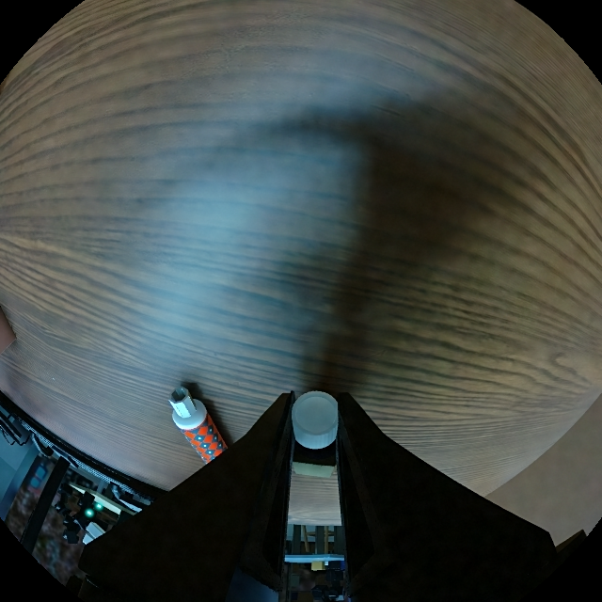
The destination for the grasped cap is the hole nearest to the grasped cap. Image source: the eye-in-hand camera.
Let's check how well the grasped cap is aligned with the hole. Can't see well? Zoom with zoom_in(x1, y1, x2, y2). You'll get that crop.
zoom_in(270, 380, 370, 480)
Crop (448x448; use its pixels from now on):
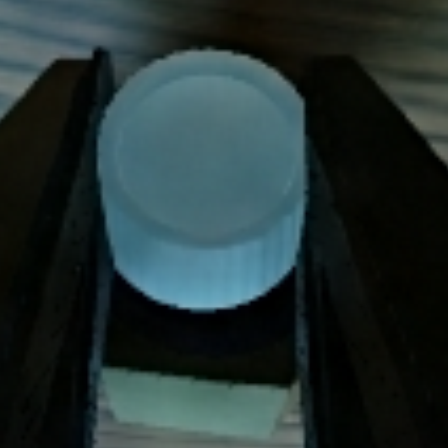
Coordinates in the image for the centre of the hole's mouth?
[214, 234]
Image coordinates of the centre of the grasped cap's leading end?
[204, 209]
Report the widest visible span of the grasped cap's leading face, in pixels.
214
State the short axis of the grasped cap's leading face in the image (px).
197
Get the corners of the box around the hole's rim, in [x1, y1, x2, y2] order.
[109, 142, 319, 331]
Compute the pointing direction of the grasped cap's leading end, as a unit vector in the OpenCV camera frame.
[0.04, 0.69, 0.72]
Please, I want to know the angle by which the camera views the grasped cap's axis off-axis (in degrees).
16
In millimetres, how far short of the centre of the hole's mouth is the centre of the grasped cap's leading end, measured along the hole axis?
6.0 mm
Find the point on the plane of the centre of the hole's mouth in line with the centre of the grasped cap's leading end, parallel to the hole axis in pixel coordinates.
[203, 232]
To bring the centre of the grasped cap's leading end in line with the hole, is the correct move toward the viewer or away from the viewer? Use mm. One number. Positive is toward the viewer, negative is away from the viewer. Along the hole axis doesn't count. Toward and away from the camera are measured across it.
0.2
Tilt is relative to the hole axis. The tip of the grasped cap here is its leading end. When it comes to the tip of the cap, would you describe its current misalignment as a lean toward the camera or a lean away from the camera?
Away
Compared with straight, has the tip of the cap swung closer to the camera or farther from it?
farther
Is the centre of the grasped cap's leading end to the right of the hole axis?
No
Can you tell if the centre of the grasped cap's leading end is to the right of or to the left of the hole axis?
Left
